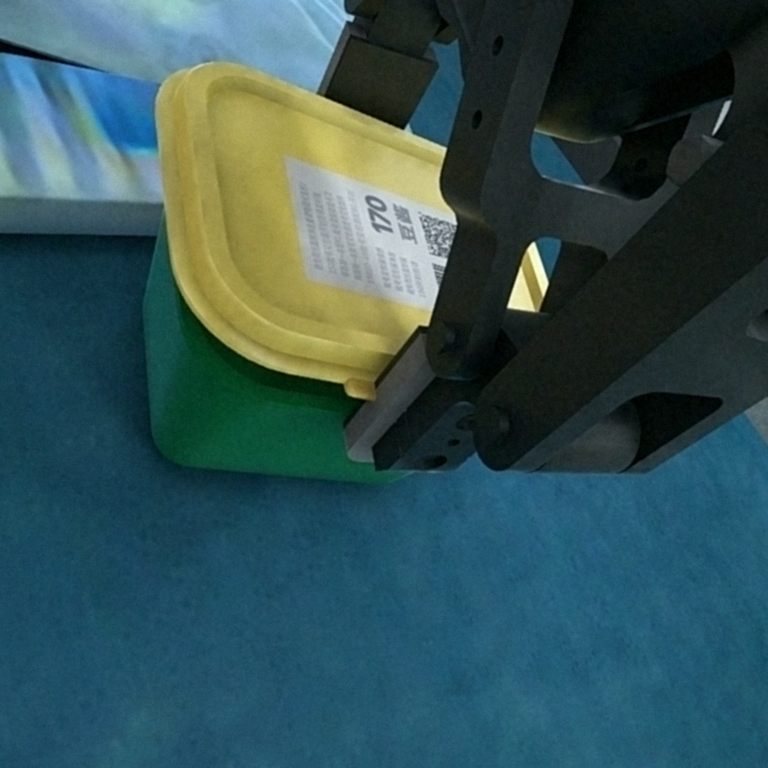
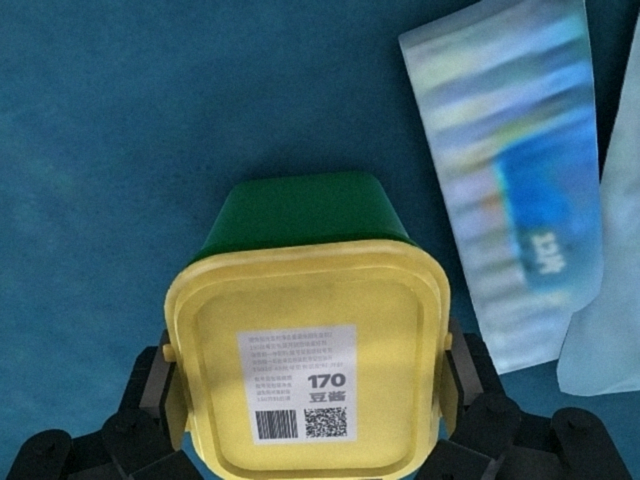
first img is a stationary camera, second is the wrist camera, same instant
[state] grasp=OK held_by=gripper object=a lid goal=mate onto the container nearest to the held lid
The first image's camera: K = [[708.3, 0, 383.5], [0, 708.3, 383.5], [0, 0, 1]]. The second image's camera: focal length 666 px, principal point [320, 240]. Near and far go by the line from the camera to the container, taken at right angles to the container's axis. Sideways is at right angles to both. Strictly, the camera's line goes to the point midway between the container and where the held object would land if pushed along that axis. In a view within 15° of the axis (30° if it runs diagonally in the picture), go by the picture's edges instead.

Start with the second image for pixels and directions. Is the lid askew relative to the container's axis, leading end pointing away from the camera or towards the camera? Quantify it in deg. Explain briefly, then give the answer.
Leading end at [310, 375]
10 mm back along its center line: [310, 402]
If it were straight, that would be at [310, 402]
The difference has a component of 0.4 px away from the camera
At about 2.41 px/mm, that's 0.4 / 2.41 = 0.2 mm
Its back end leans asin(0.2 / 10) = 1° that way, so its leading end points towards the camera
Final answer: 1 deg towards

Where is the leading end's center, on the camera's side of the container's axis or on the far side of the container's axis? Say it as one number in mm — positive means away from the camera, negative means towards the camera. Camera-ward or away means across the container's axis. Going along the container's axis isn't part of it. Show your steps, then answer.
The second image: leading end at [310, 375], container at [308, 360]
The first image: leading end at [380, 246], container at [373, 281]
Let g be the gap along the axis, d the offset away from the second image's camera, and s the offset to the right in the second image
s ≈ 0.3 mm
In the second image it looks 4.4 mm out along the axis: 0.72 g + 0.7 d = 4.4
In the first image it looks -3.8 mm across the axis (right is positive): 0.79 d - 0.61 s = -3.8
Solving: g = 10.6 mm, d = -4.6 mm
Final answer: -4.6
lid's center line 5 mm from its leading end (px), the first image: [393, 231]
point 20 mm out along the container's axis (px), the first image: [422, 225]
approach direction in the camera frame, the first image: [-0.53, 0.49, 0.69]
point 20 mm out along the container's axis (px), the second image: [309, 411]
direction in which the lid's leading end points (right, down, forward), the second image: [-0.03, -0.59, 0.80]
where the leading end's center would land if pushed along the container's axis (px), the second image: [309, 349]
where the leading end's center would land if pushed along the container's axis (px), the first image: [355, 275]
